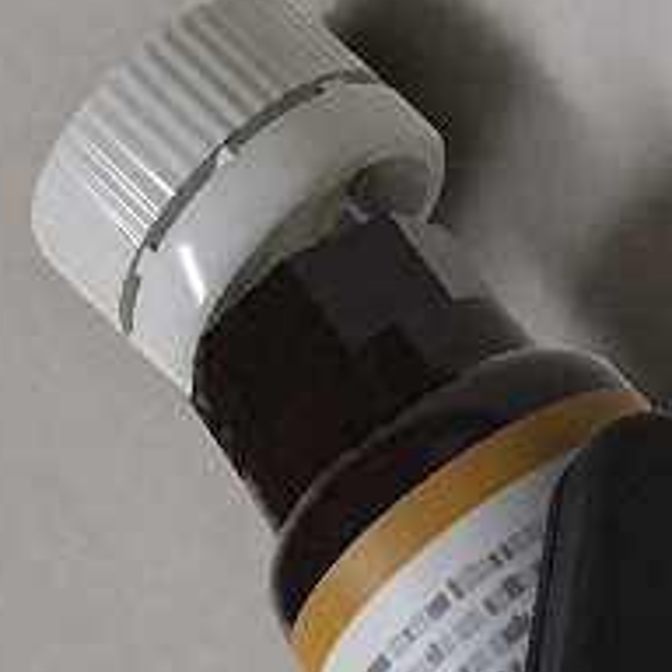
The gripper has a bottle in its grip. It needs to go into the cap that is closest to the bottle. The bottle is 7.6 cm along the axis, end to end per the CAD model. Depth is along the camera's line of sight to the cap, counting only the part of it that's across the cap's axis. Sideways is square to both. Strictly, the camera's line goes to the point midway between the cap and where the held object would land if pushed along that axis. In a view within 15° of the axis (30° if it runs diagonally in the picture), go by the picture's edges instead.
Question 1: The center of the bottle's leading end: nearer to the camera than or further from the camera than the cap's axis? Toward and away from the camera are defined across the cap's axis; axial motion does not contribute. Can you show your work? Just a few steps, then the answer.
Leading end at (317, 313), cap at (322, 269)
Gap along the axis ≈ 4.4 mm
Pushed straight in, it lands at (267, 265)
Its miss has a component of 42.6 px nearer to the camera
Scale that way ≈ 5.85 px/mm
Offset = 42.6 / 5.85 = 7.3 mm
Final answer: Nearer

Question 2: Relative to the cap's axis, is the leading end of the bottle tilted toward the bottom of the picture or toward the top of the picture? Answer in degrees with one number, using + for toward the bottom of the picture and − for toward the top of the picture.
-10

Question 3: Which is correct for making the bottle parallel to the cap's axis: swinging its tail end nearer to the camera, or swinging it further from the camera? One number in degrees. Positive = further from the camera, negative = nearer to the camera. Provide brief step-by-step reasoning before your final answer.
If it were straight, the bottle would be seen about 70° from end-on
It's seen about 66° from end-on
Its tail end leans 70 - 66 = 4° nearer to the camera, so its leading end points further from the camera
Final answer: 4
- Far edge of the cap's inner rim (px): (357, 303)
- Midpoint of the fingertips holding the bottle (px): (659, 642)
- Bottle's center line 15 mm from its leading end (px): (460, 508)
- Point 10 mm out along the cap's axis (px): (433, 373)
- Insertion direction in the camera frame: [-0.73, -0.63, 0.26]
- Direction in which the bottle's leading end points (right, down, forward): [-0.59, -0.72, 0.36]
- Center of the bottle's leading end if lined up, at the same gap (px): (371, 314)
